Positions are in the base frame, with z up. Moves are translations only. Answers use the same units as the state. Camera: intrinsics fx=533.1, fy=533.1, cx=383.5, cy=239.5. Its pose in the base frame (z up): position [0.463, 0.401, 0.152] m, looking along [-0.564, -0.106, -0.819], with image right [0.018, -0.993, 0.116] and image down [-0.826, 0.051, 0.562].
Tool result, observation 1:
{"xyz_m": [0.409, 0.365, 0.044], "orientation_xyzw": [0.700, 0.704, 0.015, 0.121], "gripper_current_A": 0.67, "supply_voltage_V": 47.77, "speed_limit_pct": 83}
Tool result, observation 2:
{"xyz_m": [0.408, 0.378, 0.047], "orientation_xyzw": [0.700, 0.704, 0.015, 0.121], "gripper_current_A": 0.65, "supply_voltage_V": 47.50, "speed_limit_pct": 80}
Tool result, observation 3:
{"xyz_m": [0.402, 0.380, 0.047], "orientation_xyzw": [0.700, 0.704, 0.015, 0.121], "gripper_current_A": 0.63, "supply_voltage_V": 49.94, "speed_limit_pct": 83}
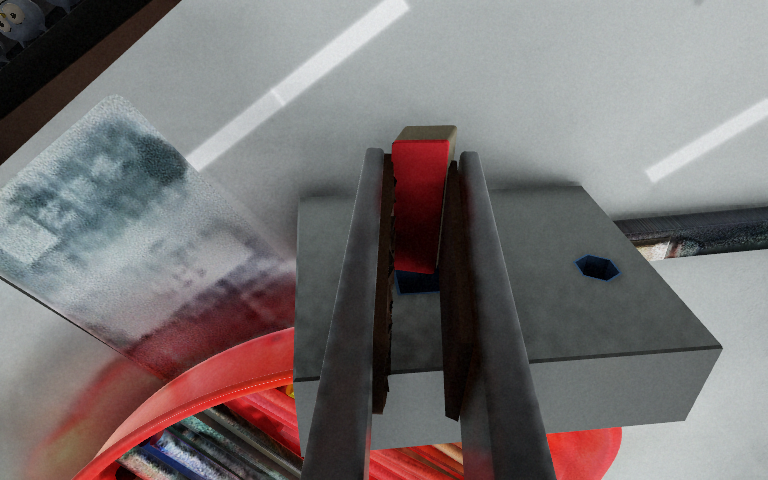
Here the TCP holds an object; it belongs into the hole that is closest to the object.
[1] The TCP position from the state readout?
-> [0.402, 0.380, 0.047]

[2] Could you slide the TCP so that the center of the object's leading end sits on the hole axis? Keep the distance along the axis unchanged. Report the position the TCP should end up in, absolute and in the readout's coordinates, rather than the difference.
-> [0.402, 0.377, 0.042]
